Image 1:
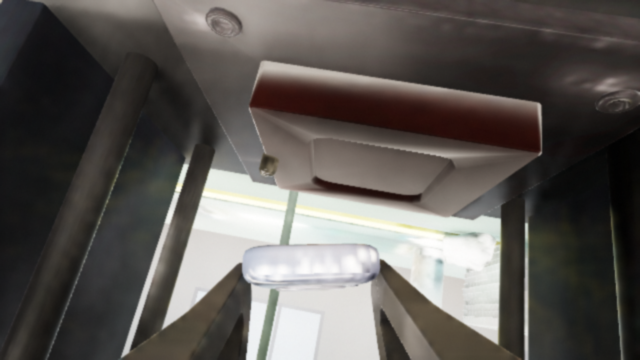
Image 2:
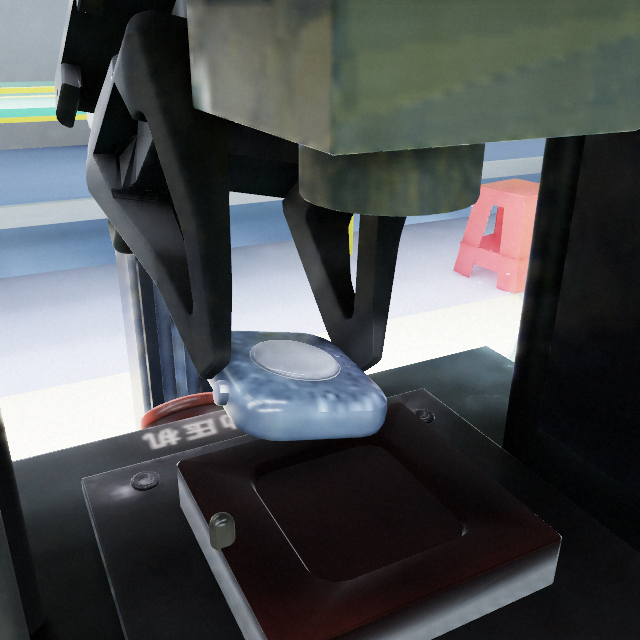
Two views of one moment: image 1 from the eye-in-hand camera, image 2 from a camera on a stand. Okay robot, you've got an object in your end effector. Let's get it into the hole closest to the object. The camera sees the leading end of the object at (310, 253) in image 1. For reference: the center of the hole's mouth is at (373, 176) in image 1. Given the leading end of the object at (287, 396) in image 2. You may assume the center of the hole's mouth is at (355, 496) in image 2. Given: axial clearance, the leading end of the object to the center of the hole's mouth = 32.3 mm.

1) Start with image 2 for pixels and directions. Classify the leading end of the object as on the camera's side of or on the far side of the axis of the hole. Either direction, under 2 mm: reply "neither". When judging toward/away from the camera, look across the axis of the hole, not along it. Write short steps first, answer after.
Image 2: leading end at (287, 396), hole at (355, 496)
Image 1: leading end at (310, 253), hole at (373, 176)
Let g be the gap along the axis, d the offset away from image 2's camera, and s the offset to the right in image 2
s ≈ -18.3 mm
In image 2 it looks 23.5 mm out along the axis: 0.78 g + 0.62 d + 0.04 s = 23.5
In image 1 it looks 27.3 mm out along the axis: 0.94 g - 0.29 d + 0.19 s = 27.3
Solving: g = 32.3 mm, d = -1.5 mm
Answer: neither
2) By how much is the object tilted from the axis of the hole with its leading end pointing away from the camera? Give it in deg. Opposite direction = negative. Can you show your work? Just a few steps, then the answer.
If it were straight, the object would be seen about 60° from end-on
It's seen about 64° from end-on
Its rear end leans 64 - 60 = 4° away from the camera, so its leading end points towards the camera
Answer: -4
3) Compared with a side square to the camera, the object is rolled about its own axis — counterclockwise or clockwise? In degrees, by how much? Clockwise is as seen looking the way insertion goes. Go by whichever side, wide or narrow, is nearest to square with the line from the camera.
27° counterclockwise
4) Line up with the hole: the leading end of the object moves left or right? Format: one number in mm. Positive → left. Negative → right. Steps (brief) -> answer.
Leading end at (287, 396), hole at (355, 496)
Gap along the axis ≈ 32.3 mm
Pushed straight in, it lands at (288, 499)
Its miss has a component of 66.5 px left
Scale that way ≈ 3.64 px/mm
Offset = 66.5 / 3.64 = 18.3 mm
Answer: -18.3
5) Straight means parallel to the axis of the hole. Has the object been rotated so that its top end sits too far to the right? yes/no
yes
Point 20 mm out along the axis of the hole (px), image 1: (365, 229)
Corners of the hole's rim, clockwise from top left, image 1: (306, 134), (465, 160), (420, 205), (310, 186)
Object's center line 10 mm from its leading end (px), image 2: (294, 361)
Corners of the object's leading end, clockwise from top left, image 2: (192, 359), (319, 360), (394, 439), (242, 446)
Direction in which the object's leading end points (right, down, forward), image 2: [-0.20, 0.93, 0.32]
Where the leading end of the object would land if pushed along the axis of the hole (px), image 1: (327, 161)
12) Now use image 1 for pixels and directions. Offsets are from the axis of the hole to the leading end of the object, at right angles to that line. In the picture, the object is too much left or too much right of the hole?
Too much left
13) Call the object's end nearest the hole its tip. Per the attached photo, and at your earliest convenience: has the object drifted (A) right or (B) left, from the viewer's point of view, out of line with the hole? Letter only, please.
B
